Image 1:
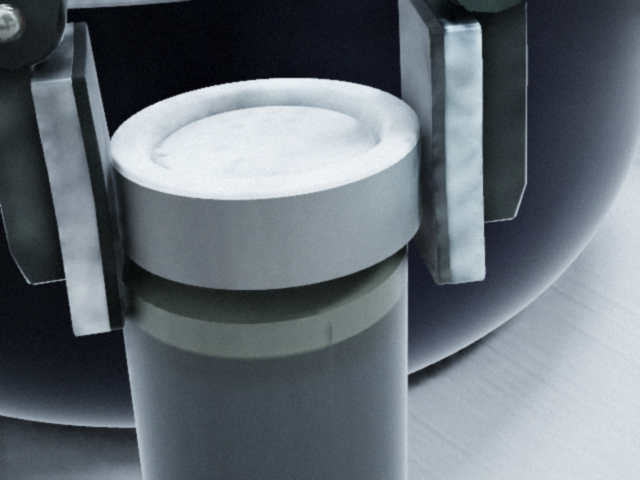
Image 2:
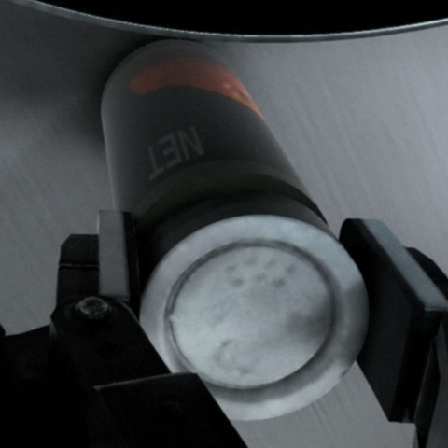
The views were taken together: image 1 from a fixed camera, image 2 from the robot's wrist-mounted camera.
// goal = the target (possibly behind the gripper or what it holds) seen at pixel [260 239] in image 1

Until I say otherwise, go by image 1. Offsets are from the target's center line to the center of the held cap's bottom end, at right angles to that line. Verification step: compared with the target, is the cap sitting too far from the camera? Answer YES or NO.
NO
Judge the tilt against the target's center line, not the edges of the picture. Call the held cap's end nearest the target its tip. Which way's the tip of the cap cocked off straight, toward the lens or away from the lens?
Toward
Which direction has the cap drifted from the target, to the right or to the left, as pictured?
It has drifted to the right.
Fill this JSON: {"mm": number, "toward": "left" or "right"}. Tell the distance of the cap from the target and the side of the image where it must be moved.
{"mm": 1.6, "toward": "left"}
